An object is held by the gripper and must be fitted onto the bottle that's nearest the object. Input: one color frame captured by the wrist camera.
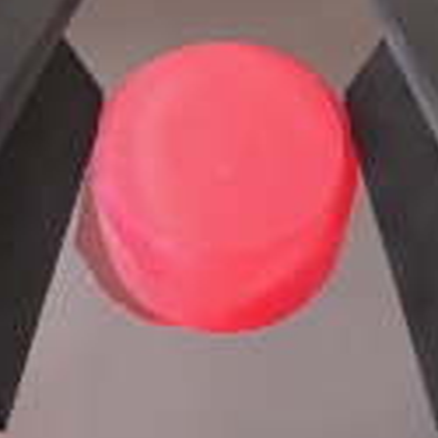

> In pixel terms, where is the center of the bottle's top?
(163, 223)
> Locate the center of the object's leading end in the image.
(223, 219)
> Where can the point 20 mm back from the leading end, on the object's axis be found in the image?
(224, 139)
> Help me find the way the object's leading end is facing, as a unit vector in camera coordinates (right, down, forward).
[-0.01, 0.47, 0.88]
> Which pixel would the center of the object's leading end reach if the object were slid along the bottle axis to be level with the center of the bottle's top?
(224, 223)
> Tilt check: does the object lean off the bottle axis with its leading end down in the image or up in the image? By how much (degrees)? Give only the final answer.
Down, 22°
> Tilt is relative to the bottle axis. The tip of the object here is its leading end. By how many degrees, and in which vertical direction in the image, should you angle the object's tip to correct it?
22° up
